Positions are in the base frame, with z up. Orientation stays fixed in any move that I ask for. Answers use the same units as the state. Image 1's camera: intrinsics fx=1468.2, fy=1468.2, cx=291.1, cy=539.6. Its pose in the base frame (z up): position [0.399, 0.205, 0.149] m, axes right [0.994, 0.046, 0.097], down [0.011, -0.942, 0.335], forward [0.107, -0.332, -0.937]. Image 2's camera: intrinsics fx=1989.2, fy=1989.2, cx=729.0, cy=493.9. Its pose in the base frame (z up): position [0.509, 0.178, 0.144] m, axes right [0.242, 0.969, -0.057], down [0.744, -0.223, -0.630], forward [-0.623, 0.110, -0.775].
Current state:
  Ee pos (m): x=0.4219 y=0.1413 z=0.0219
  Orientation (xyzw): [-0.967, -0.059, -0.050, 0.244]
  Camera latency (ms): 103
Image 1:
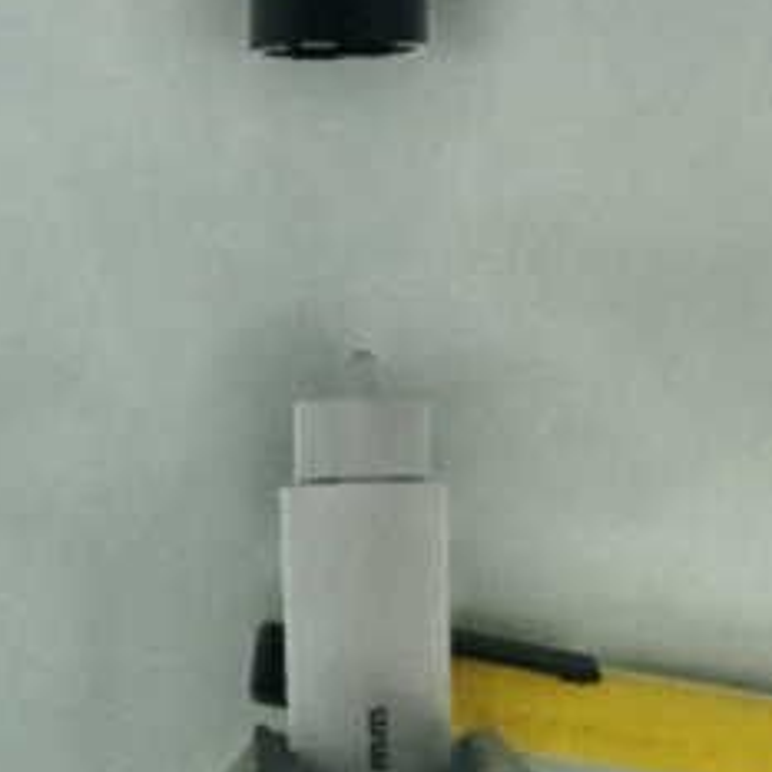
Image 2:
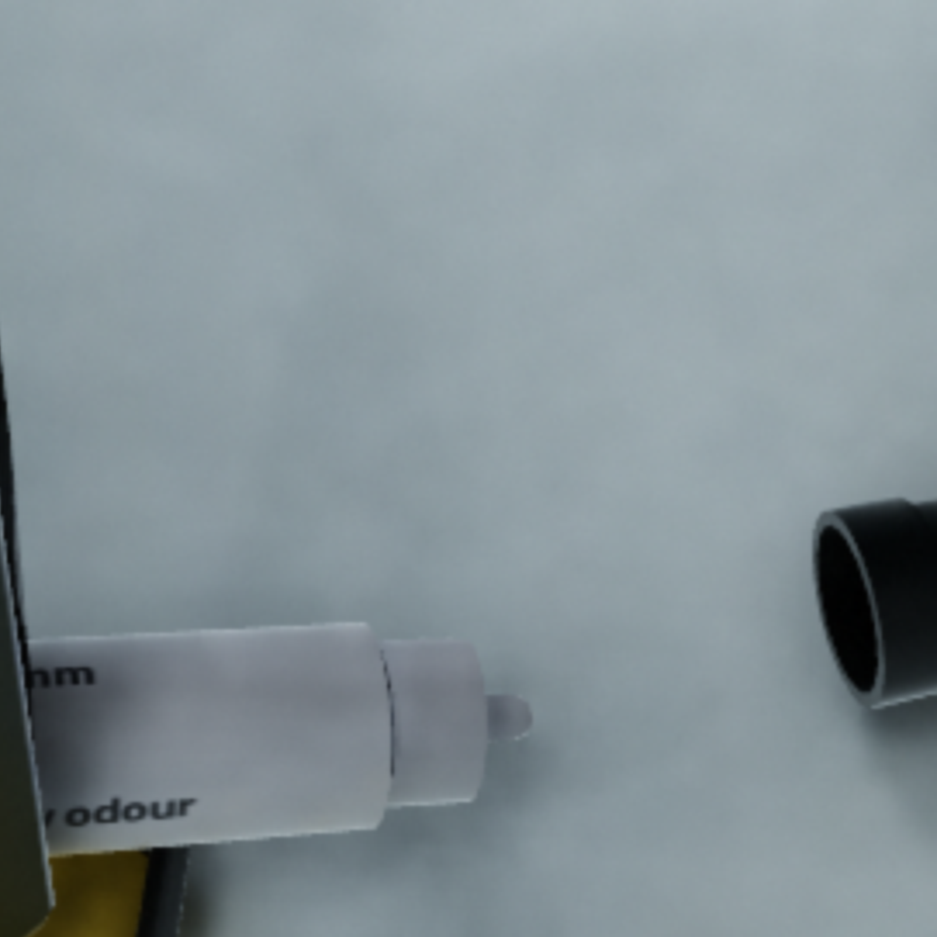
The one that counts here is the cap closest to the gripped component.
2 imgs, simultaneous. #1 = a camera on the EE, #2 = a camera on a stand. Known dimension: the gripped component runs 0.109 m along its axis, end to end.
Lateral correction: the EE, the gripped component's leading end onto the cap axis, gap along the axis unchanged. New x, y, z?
x=0.4201 y=0.1414 z=0.0239
